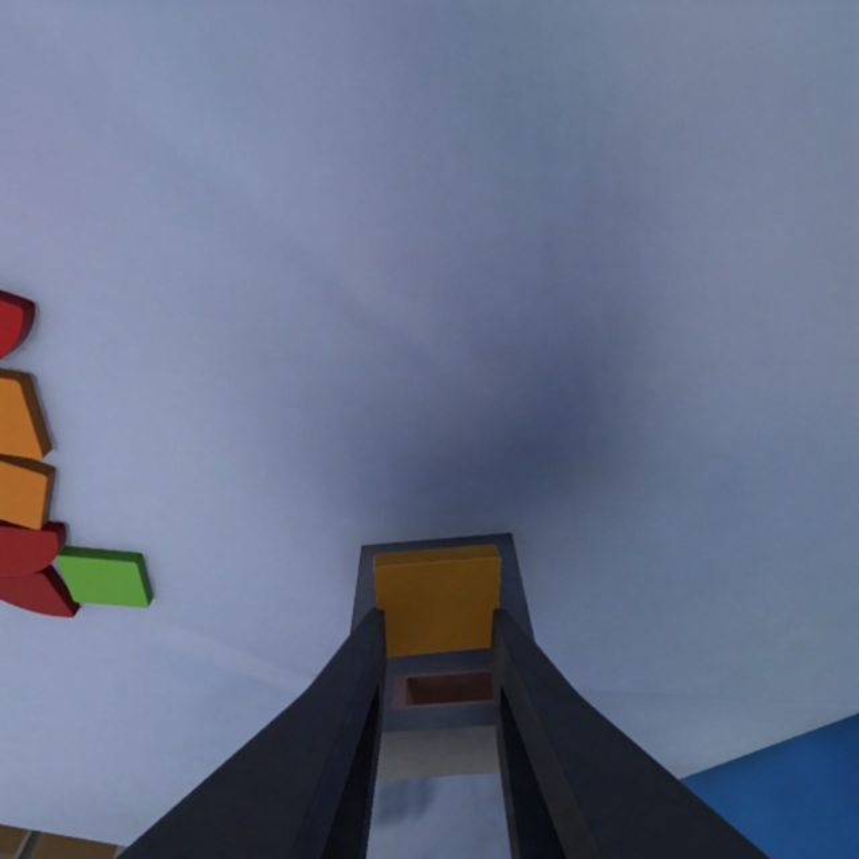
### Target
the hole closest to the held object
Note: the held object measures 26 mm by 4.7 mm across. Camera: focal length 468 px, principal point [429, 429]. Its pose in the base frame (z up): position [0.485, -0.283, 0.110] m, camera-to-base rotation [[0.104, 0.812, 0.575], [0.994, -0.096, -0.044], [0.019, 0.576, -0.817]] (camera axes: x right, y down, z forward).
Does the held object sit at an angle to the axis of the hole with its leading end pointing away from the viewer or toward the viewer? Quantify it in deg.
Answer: 9.2 degrees toward
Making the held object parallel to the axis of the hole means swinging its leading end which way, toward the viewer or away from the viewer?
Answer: away
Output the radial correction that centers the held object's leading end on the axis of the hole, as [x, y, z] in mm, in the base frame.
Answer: [0.0, 3.7, -0.4]
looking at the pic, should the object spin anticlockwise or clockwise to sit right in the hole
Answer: clockwise
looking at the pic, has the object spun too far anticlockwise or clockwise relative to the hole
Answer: anticlockwise
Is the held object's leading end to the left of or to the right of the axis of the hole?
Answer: left
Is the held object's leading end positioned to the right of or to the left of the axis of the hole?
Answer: left
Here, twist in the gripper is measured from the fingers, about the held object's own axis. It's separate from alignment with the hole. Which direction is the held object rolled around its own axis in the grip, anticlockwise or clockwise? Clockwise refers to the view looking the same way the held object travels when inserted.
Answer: anticlockwise
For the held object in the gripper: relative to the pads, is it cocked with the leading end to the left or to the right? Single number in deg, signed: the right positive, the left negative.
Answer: 1.5
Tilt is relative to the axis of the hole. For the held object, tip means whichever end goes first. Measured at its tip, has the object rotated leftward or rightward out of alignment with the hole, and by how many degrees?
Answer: Leftward, 5.7°
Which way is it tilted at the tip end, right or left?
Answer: left
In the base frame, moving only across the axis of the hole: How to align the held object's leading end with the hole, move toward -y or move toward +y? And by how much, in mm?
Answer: 4 mm +y
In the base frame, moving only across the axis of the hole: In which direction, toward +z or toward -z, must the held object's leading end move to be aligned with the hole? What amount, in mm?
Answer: 0 mm
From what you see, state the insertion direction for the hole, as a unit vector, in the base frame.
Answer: [1.00, 0.00, 0.00]
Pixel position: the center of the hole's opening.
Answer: [460, 687]
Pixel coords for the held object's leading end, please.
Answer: [438, 644]
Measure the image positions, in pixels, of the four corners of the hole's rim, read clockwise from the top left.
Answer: [406, 677], [513, 670], [518, 697], [405, 705]
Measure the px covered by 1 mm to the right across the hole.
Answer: 3.9
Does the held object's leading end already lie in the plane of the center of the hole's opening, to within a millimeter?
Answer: no
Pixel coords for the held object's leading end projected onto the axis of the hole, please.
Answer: [454, 641]
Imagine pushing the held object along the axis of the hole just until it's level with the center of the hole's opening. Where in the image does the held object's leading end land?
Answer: [446, 690]
